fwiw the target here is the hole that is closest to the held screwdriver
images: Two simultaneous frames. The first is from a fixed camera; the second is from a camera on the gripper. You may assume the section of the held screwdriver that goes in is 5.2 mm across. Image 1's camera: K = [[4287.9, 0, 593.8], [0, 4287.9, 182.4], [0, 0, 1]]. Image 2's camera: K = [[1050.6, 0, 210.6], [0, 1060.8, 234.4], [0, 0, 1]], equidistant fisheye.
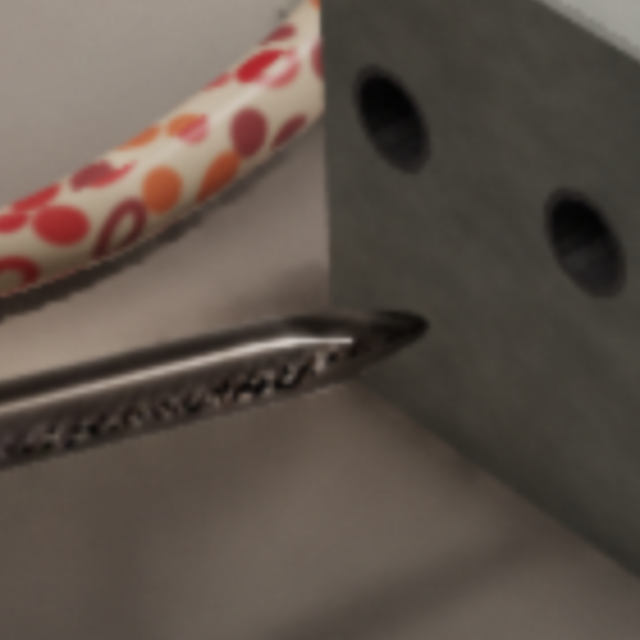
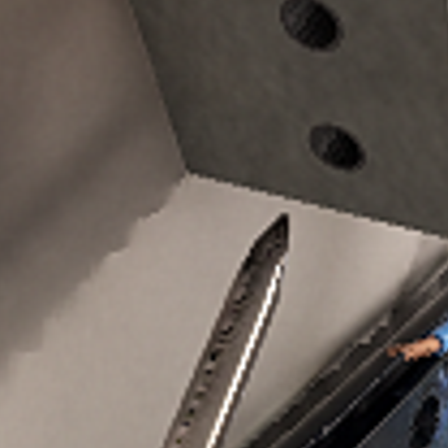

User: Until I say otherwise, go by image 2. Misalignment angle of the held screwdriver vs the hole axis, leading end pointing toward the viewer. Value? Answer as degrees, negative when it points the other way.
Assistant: -11.5
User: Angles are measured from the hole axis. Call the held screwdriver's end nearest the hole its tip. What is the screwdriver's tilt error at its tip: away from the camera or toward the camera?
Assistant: The tip is off by 11.5° away from the camera.
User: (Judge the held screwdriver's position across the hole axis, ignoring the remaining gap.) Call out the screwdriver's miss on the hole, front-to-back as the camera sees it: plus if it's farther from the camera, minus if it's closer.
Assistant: -1 mm
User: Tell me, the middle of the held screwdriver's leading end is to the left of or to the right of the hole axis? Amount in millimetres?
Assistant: 1 mm left
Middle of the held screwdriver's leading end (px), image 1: (422, 324)
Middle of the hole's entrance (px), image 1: (584, 243)
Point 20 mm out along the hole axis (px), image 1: (340, 381)
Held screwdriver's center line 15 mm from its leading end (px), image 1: (217, 375)
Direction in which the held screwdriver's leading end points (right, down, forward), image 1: [0.77, -0.18, 0.61]
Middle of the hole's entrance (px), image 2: (336, 148)
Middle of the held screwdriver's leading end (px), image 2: (285, 218)
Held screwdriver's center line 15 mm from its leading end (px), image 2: (245, 317)
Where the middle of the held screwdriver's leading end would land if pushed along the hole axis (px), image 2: (334, 141)
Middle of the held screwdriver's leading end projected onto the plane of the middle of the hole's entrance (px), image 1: (573, 239)
